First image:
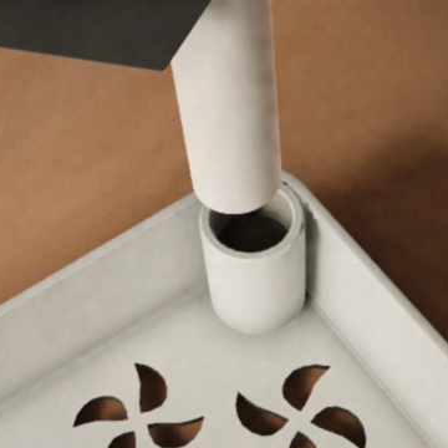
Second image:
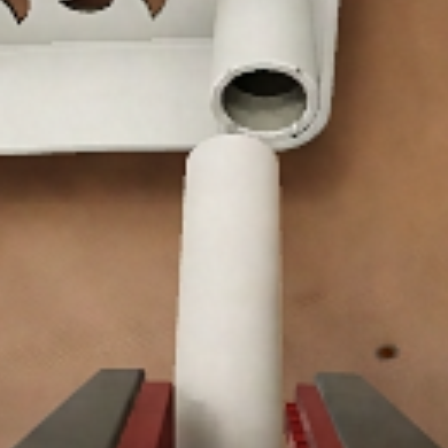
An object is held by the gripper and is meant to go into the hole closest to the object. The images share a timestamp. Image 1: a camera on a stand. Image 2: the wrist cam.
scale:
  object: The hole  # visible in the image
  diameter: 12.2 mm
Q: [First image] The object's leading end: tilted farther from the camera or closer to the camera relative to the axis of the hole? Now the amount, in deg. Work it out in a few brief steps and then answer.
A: If it were straight, the object would be seen about 35° from end-on
It's seen about 36° from end-on
Its tail end leans 36 - 35 = 1° farther from the camera, so its leading end points closer to the camera
Answer: 1 degree closer
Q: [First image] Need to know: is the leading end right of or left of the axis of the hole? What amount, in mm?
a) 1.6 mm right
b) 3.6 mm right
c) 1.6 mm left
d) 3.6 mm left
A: c
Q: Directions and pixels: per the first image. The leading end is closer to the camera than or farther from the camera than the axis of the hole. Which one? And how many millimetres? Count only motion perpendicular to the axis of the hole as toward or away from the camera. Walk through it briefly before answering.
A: The first image: leading end at (236,179), hole at (251,217)
The second image: leading end at (232,166), hole at (264,103)
Let g be the gap along the axis, d the offset away from the first image's camera, and s the offset to the right in the first image
s ≈ -1.6 mm
In the first image it looks 5.5 mm out along the axis: 0.55 g + 0.84 d + 0.01 s = 5.5
In the second image it looks -4.0 mm across the axis (right is positive): 0.87 d - 0.49 s = -4.0
Solving: g = 18.4 mm, d = -5.5 mm
Answer: 5.5 mm closer
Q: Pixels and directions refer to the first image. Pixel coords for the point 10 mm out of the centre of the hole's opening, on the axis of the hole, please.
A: (248,180)
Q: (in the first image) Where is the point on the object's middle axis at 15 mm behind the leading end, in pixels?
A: (228,111)
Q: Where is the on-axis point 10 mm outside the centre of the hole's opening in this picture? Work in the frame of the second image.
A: (263,147)
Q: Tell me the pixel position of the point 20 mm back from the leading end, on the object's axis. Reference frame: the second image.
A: (230,277)
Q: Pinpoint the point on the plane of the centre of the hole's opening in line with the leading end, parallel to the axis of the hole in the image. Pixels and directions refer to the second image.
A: (236,81)
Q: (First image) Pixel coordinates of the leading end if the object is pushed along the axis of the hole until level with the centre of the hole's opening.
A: (243,248)
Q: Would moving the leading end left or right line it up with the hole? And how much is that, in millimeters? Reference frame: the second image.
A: 4.1 mm right
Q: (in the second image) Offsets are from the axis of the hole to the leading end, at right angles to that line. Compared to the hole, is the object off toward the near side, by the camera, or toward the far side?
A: Toward the near side, 4.1 mm.
